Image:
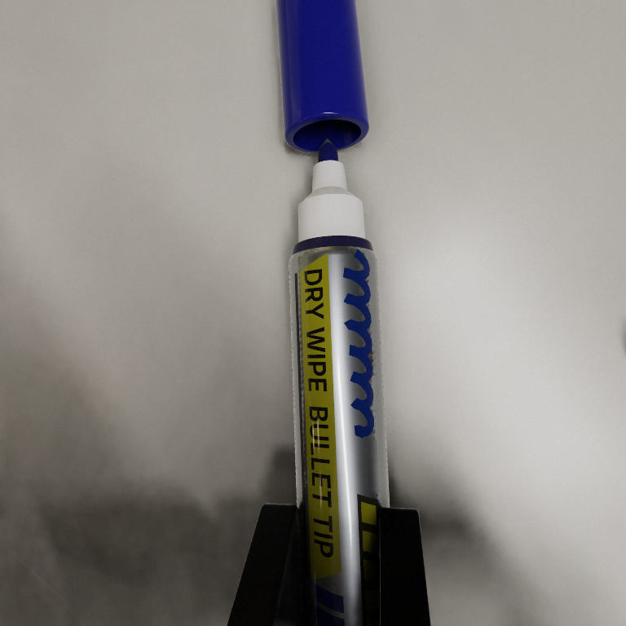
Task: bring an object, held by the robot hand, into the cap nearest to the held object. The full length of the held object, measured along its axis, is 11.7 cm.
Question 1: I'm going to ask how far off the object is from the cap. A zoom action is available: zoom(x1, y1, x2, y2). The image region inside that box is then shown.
zoom(250, 90, 430, 270)
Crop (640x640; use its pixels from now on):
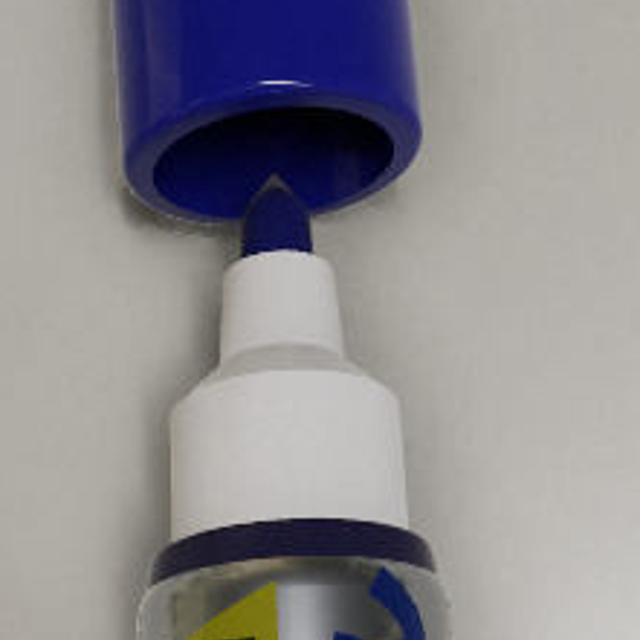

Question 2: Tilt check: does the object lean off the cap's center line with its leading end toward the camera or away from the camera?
away

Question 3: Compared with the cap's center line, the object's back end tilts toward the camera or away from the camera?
toward

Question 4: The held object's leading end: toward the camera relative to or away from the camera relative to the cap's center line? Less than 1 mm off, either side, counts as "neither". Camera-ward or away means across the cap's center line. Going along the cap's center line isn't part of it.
neither

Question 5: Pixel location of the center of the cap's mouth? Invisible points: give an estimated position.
[272, 167]

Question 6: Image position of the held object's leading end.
[273, 172]

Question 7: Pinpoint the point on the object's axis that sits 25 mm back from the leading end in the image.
[290, 556]

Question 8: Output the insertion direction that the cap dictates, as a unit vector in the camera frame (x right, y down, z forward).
[-0.09, -1.00, -0.04]

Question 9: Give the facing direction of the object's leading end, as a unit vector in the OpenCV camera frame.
[-0.04, -1.00, 0.07]

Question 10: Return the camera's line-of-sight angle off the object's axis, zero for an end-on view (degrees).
60°

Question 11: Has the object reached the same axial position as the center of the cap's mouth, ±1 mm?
yes

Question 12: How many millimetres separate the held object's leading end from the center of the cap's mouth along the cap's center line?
0.2 mm

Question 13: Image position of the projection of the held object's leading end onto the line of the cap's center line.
[273, 170]

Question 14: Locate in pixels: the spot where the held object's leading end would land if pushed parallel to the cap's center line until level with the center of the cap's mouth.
[273, 168]
